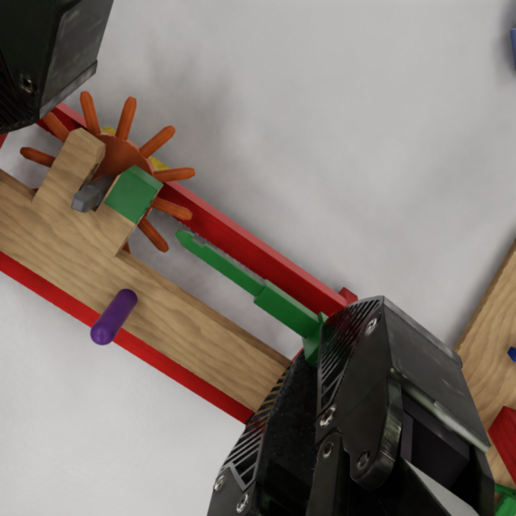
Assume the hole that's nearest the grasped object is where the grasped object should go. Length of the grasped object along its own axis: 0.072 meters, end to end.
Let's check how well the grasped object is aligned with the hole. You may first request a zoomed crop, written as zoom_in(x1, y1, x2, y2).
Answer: zoom_in(90, 140, 260, 310)
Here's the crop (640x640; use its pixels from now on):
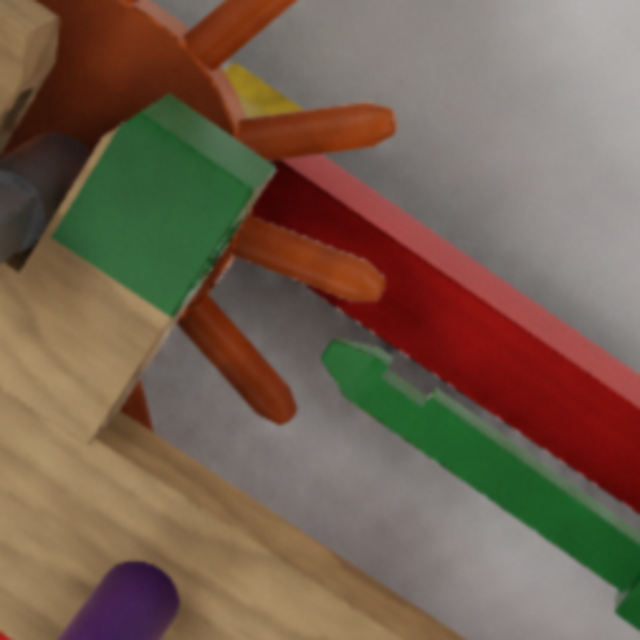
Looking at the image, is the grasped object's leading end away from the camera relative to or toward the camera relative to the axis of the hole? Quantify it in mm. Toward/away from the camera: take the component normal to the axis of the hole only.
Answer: Hard to tell from this view: somewhere between 13.0 mm toward and 6.0 mm away. A closer look or another angle would help.
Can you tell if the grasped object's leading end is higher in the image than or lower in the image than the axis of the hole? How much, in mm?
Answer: Lower, 1.9 mm
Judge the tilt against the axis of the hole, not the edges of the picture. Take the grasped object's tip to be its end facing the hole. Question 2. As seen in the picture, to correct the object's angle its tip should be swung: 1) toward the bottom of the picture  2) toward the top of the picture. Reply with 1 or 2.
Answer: 1
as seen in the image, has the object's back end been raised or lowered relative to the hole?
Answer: it's been lowered.
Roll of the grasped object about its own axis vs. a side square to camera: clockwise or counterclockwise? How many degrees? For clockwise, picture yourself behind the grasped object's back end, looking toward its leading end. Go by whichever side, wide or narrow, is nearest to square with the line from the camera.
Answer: Counterclockwise, 16°
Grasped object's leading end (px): [326, 347]
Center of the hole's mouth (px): [218, 251]
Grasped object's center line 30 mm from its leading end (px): [586, 530]
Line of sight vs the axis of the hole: 87°
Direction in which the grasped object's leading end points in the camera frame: [-0.80, -0.58, -0.15]
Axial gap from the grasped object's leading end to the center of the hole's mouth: 13.2 mm
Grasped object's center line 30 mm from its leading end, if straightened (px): [591, 523]
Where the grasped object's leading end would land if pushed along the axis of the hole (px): [205, 267]
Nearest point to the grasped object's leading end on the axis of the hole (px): [337, 331]
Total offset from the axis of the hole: 3.1 mm
